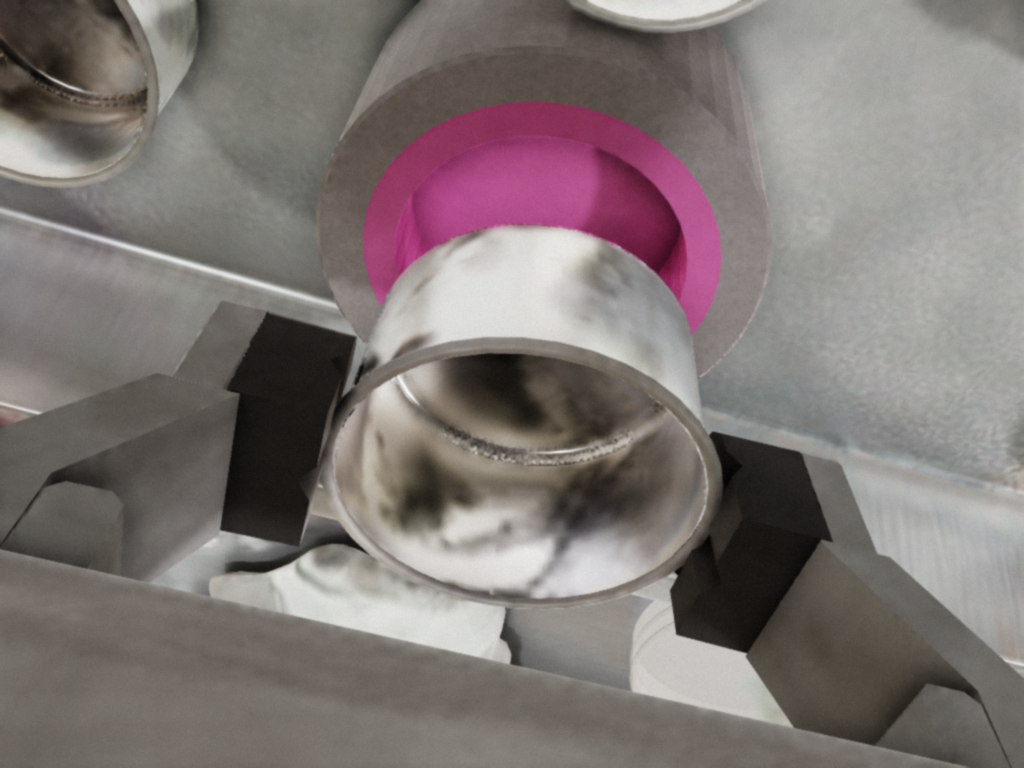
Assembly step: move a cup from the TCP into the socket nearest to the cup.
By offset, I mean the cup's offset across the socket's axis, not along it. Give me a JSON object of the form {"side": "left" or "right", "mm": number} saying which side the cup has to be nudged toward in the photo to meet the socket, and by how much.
{"side": "left", "mm": 1}
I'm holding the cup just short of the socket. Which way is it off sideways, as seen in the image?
Right.
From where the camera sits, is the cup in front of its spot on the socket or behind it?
in front
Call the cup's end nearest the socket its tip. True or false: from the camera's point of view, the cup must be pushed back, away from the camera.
True
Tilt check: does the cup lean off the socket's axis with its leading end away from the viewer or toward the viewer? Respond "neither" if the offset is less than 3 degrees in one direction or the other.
neither
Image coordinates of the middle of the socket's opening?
[538, 268]
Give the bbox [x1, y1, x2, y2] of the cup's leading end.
[379, 218, 690, 454]
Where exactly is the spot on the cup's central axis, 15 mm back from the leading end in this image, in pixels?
[523, 435]
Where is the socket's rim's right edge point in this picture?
[684, 286]
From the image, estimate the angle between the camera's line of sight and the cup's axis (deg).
41.1
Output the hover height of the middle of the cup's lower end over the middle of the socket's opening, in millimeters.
21
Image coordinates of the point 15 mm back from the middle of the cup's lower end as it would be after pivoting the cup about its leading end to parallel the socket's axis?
[522, 436]
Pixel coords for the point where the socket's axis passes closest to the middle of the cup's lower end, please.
[525, 367]
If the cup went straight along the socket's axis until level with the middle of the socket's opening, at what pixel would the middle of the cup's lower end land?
[545, 250]
